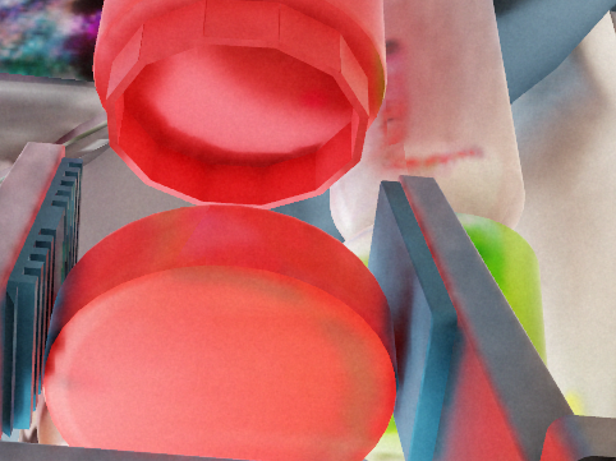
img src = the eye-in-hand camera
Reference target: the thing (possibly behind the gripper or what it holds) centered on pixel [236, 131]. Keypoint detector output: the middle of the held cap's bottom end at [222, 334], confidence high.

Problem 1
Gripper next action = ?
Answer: Tilt the held cap's tail end 15.1° away from the camera, pivoting on its leading end. Shift the held cap 5.0 mm toward the camera. Then guide it straight on.
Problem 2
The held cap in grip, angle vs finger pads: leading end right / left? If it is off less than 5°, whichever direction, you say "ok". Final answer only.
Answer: ok
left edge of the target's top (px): [104, 122]
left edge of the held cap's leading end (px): [52, 325]
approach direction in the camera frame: [0.05, -0.77, 0.64]
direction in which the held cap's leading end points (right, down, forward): [0.02, -0.58, 0.82]
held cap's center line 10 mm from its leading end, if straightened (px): [217, 399]
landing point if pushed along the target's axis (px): [234, 151]
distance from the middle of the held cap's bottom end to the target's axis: 5.0 mm
